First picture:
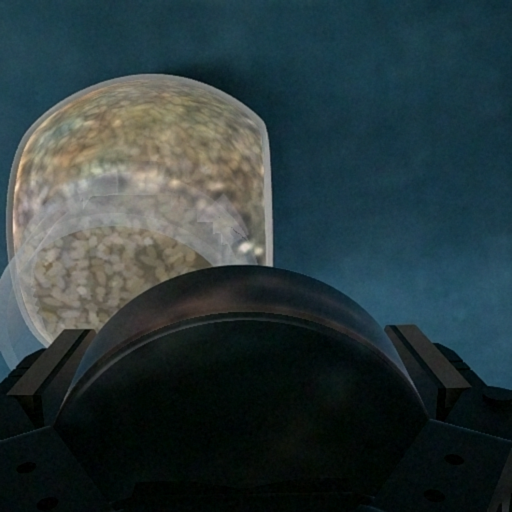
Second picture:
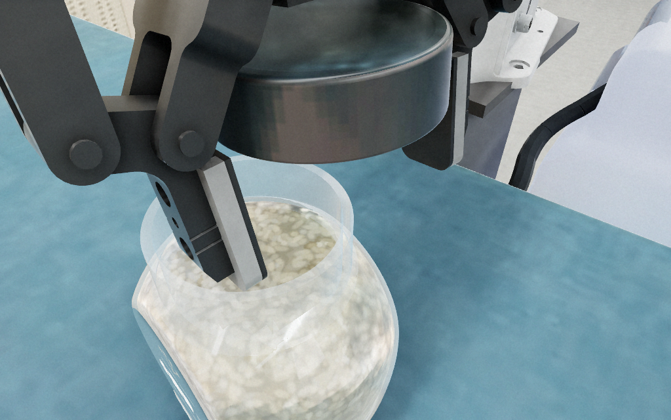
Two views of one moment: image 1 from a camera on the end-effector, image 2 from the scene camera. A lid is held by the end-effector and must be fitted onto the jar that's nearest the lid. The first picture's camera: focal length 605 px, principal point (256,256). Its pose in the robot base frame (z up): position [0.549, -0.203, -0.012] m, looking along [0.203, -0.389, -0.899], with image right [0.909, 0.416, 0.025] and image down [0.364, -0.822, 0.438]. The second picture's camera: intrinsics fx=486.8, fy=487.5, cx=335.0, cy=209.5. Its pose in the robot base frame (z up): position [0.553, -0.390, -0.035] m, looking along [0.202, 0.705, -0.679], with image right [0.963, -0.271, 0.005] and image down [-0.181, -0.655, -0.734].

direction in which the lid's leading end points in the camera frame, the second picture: [0.06, 0.80, 0.60]
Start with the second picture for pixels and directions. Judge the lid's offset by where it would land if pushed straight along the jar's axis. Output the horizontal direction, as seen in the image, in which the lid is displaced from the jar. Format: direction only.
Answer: right
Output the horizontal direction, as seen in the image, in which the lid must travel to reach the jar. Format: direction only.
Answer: left
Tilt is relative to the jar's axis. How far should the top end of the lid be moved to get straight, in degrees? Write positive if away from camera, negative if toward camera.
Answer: -6°
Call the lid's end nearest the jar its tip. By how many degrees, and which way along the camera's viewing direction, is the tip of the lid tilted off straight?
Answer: 6° toward the camera
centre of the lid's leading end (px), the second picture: (325,102)
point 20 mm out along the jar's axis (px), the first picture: (109,386)
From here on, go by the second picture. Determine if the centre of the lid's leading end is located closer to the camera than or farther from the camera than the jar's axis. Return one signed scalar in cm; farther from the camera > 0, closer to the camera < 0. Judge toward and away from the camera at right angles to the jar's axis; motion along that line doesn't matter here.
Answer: 1.28
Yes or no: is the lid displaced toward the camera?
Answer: No
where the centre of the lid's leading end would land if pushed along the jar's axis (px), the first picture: (241,339)
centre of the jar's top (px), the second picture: (249,216)
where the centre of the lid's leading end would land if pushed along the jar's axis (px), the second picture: (326,181)
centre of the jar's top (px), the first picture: (125,332)
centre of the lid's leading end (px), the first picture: (241,421)
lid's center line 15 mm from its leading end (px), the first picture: (243,472)
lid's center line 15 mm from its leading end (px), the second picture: (321,47)
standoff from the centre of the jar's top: 2.82 cm
